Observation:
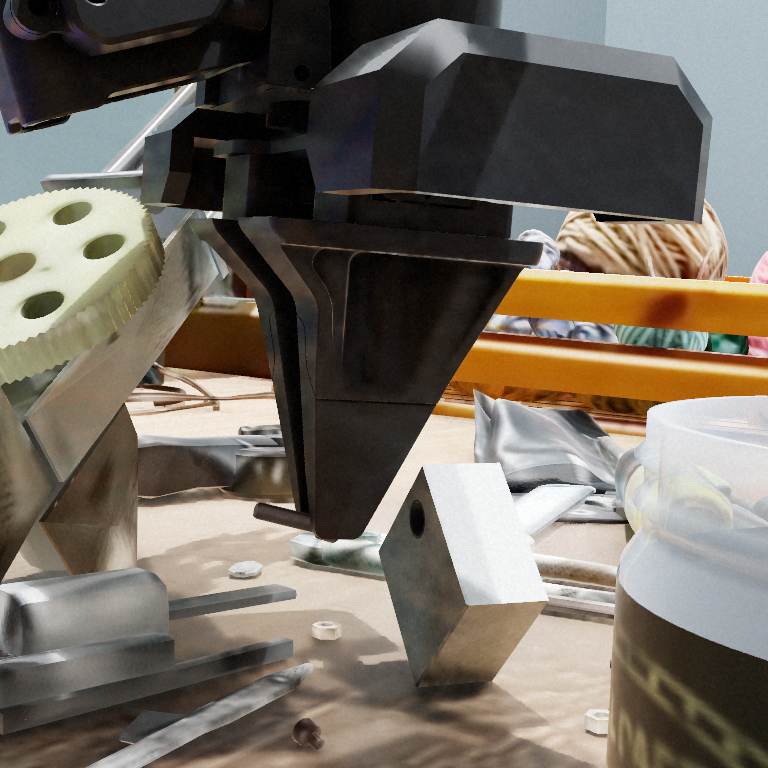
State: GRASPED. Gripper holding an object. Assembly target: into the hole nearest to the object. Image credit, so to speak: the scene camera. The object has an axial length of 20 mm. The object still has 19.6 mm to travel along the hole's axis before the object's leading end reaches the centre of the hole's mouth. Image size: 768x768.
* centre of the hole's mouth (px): x=417, y=519
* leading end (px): x=338, y=529
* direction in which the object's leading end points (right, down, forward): [0.91, 0.25, 0.34]
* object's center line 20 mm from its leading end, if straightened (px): x=254, y=533
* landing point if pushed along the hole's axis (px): x=416, y=526
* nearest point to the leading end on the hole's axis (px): x=338, y=522
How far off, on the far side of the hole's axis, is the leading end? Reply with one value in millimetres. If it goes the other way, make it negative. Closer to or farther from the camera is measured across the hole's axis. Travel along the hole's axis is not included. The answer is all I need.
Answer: 0.4
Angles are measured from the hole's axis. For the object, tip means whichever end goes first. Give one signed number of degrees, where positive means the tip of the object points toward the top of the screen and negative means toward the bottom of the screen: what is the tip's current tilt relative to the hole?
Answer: -15
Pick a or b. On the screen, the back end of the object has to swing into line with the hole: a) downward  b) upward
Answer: a
